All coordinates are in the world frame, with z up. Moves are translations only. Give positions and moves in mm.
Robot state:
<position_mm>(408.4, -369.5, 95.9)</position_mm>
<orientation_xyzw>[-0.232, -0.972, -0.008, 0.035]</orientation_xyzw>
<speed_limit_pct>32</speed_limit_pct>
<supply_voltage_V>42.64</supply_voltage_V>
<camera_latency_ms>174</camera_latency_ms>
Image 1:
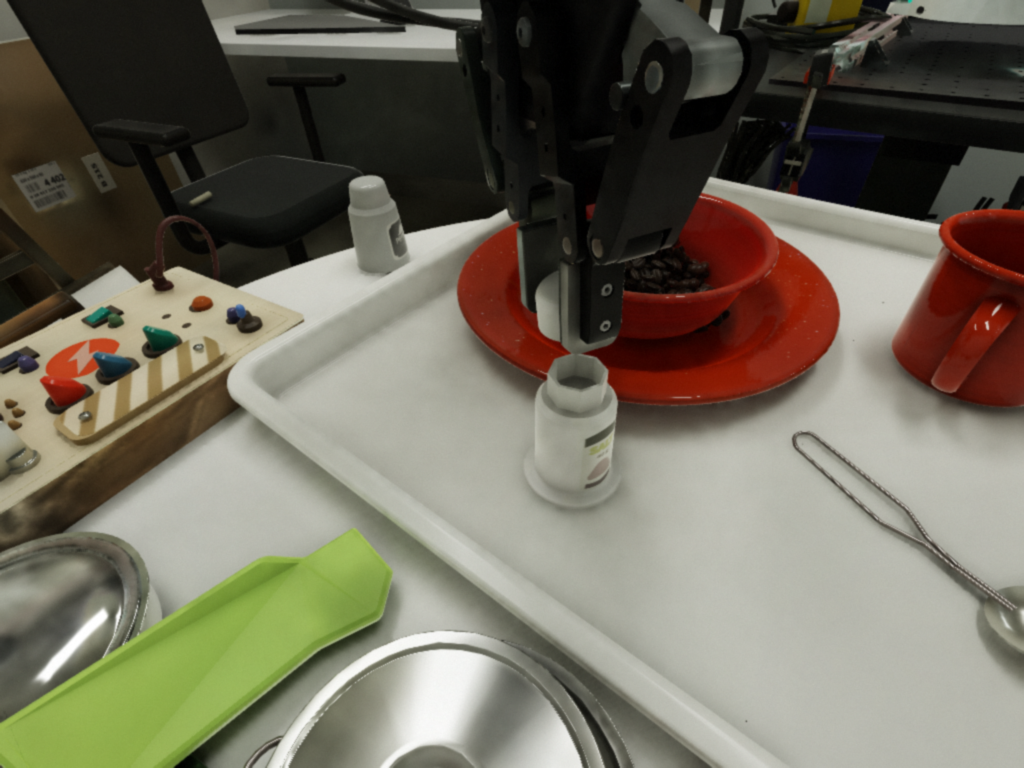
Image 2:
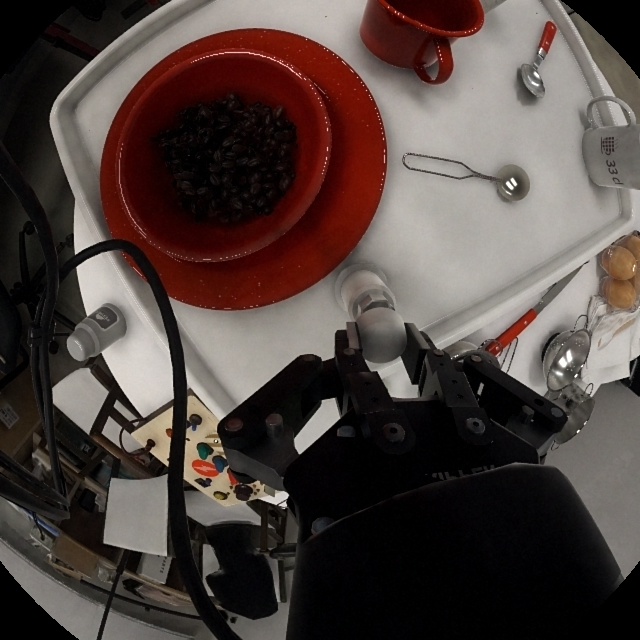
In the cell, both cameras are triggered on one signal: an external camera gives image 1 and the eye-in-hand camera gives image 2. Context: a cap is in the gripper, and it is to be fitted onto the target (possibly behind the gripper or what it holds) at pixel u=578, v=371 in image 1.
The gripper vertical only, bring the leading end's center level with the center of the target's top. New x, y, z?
(408.4, -369.5, 71.1)
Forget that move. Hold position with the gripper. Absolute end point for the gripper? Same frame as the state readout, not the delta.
(408.4, -369.5, 95.9)
